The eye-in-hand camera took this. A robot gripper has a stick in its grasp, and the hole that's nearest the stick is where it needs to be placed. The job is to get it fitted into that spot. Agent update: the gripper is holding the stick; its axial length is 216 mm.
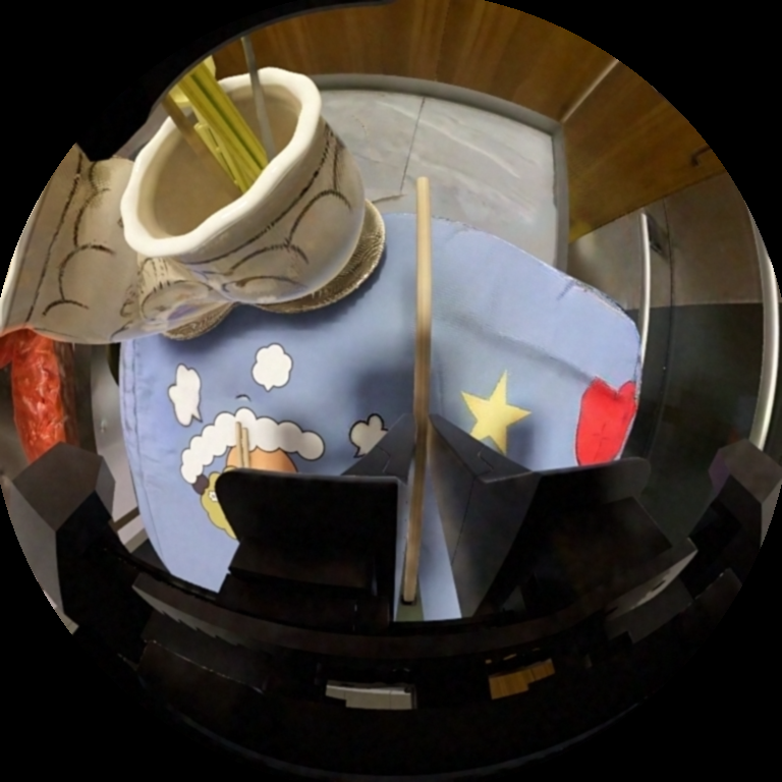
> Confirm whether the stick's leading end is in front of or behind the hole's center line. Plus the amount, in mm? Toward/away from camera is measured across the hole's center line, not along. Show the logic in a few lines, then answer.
Leading end at [409, 597], hole at [408, 599]
Gap along the axis ≈ 1.5 mm
Pushed straight in, it lands at [408, 599]
Its miss has a component of 0.8 px away from the viewer
Scale that way ≈ 1.12 px/mm
Offset = 0.8 / 1.12 = 0.7 mm
Final answer: behind, 0.7 mm
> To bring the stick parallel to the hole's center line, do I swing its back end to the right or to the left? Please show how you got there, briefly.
Leading end at [409, 597]
50 mm back along its center line: [413, 551]
If it were straight, that would be at [422, 542]
The difference has a component of 7.3 px to the left
At about 1.88 px/mm, that's 7.3 / 1.88 = 3.9 mm
Its back end leans asin(3.9 / 50) = 4° that way, so its leading end points to the right
Final answer: right
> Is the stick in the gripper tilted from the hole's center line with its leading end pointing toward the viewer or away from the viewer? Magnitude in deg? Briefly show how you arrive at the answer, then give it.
Leading end at [409, 597]
50 mm back along its center line: [413, 551]
If it were straight, that would be at [422, 542]
The difference has a component of 9.3 px toward the viewer
At about 1.16 px/mm, that's 9.3 / 1.16 = 8.0 mm
Its back end leans asin(8.0 / 50) = 9° that way, so its leading end points away from the viewer
Final answer: away, 9°
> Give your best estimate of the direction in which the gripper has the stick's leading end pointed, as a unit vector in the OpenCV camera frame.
[0.00, 0.96, 0.29]
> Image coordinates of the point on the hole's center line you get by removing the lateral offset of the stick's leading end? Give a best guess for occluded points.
[408, 598]
